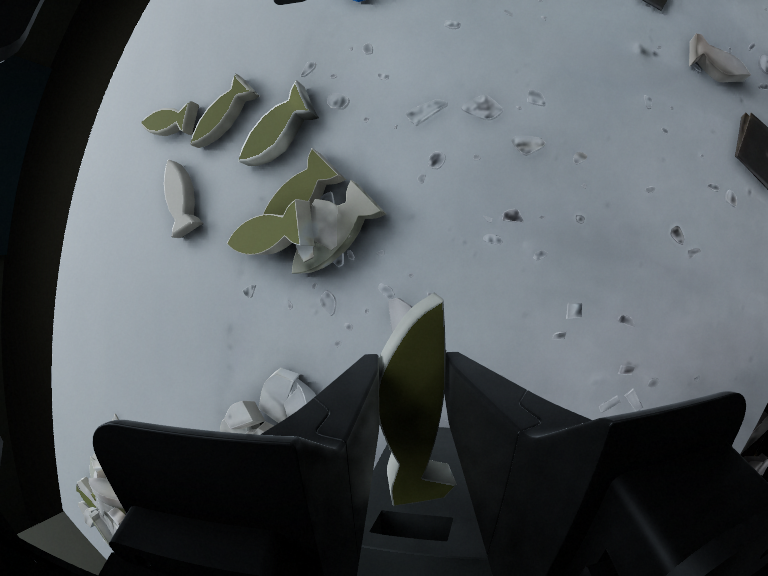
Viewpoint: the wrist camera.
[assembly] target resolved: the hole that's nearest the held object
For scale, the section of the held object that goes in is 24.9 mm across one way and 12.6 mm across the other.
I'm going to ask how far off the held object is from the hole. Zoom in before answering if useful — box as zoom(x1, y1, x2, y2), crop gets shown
zoom(230, 230, 570, 570)
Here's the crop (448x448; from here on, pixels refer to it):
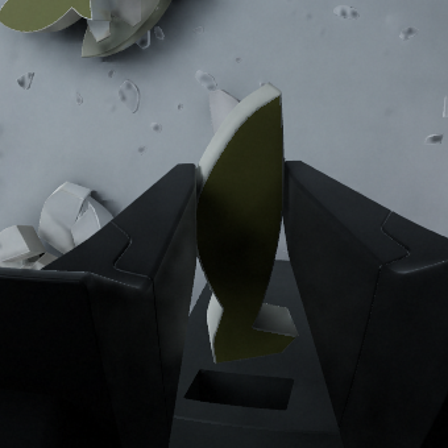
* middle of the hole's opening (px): [240, 389]
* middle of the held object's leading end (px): [244, 346]
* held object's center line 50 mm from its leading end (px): [248, 146]
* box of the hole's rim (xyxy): [183, 368, 293, 410]
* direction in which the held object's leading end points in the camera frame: [0.01, 1.00, 0.08]
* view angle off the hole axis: 52°
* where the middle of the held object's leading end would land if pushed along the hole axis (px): [242, 390]
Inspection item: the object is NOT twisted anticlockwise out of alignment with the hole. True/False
False
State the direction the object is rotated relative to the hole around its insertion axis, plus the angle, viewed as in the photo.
counterclockwise, 22°
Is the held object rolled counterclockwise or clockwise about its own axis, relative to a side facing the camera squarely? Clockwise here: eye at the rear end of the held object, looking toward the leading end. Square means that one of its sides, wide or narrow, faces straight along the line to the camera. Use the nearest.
counterclockwise
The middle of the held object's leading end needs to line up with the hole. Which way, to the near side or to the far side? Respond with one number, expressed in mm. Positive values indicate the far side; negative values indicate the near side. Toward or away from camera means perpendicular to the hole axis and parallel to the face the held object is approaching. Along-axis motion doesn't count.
0
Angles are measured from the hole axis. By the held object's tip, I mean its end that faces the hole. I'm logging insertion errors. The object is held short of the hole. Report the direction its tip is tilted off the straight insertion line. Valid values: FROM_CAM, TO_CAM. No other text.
FROM_CAM
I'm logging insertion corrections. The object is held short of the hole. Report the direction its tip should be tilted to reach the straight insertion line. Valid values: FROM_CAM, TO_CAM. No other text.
TO_CAM
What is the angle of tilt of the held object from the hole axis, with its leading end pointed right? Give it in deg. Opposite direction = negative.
1
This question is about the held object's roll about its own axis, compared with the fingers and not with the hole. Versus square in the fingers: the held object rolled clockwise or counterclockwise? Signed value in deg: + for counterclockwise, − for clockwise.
8
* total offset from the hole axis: 1 mm
